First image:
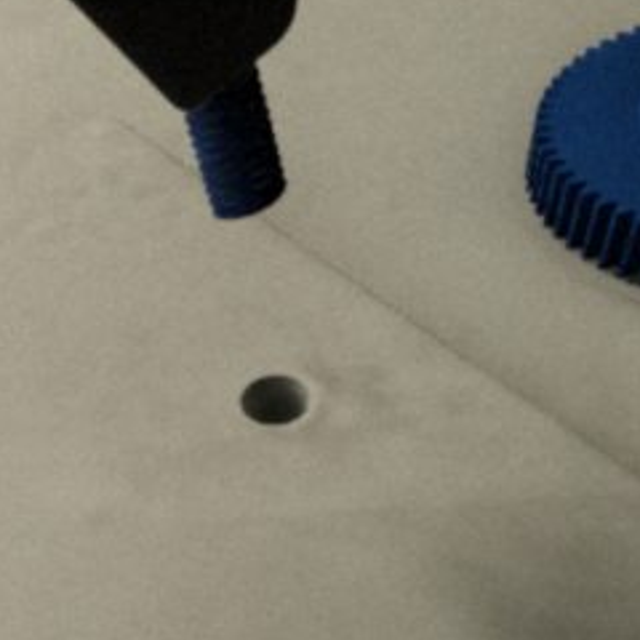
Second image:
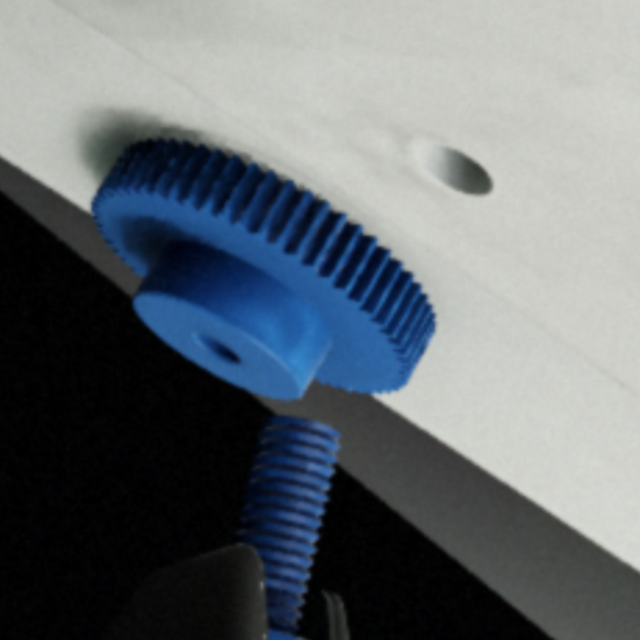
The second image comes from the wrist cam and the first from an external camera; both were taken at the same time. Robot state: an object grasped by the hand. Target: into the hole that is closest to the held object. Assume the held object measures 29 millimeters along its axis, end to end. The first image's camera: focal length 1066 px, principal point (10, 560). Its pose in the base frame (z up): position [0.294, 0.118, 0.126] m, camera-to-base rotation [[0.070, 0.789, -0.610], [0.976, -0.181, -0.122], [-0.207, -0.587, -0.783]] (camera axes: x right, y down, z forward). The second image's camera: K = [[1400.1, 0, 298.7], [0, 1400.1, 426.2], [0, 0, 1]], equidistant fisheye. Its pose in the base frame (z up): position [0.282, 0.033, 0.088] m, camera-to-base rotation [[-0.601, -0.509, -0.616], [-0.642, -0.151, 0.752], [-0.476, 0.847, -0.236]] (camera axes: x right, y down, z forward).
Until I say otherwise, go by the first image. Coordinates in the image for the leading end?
(249, 198)
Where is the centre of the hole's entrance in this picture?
(275, 399)
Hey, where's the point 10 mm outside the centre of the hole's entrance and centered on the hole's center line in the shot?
(274, 343)
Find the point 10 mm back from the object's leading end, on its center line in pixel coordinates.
(224, 108)
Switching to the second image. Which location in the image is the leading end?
(302, 428)
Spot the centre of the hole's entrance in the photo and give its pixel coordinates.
(454, 170)
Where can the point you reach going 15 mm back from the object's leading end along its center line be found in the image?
(266, 576)
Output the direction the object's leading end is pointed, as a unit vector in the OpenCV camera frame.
[0.23, -0.95, 0.23]
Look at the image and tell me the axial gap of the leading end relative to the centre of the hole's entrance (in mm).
35 mm
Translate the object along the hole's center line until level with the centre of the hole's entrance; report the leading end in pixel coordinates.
(457, 150)
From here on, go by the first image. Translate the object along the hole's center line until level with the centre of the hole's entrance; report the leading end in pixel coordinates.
(257, 423)
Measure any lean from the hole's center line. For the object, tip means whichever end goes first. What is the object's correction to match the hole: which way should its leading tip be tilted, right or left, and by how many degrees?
Left, 12 degrees
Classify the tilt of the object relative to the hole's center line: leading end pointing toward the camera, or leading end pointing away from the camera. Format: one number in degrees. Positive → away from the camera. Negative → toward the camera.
-10
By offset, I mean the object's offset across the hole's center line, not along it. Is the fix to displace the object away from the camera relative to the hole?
Yes
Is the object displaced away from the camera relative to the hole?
No
